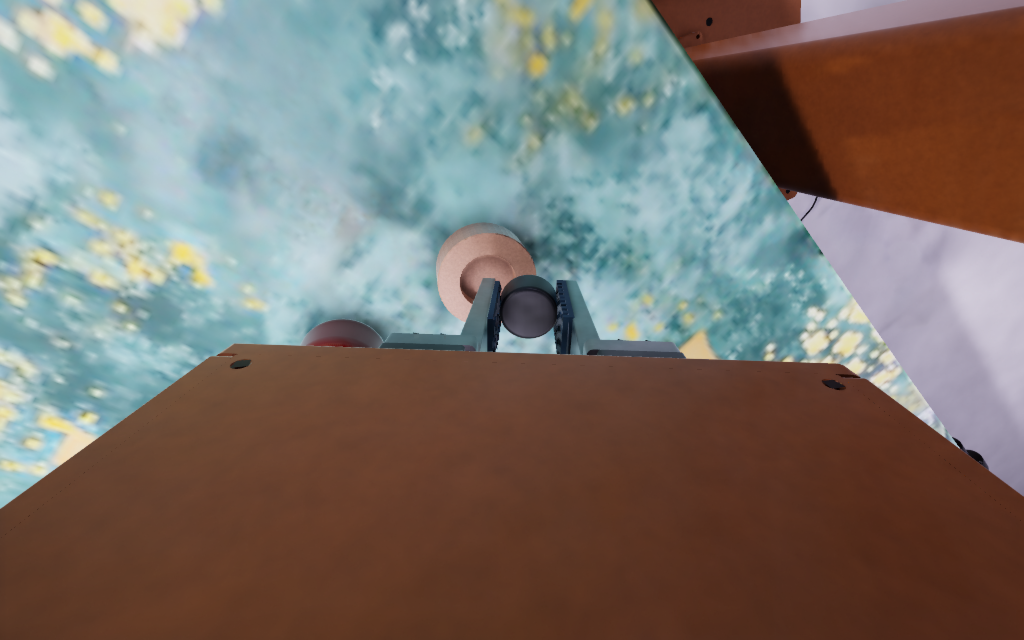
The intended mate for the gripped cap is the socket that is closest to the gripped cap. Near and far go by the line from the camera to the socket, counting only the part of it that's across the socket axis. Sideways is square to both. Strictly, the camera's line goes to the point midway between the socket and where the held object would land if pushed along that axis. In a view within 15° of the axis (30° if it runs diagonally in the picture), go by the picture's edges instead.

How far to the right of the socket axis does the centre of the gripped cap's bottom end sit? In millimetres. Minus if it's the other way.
13.7
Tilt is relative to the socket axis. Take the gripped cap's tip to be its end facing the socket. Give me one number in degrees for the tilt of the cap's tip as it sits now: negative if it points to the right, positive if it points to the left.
-13°
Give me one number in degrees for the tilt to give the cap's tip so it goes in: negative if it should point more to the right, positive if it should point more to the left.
+13°
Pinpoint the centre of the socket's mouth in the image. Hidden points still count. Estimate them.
(488, 282)
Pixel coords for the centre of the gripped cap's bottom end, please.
(528, 300)
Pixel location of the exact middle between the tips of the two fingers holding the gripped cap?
(528, 304)
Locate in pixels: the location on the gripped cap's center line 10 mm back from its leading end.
(528, 310)
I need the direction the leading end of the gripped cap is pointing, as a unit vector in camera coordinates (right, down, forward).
[0.04, -0.47, 0.88]
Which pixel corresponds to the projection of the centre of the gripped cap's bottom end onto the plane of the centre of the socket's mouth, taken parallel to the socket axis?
(516, 278)
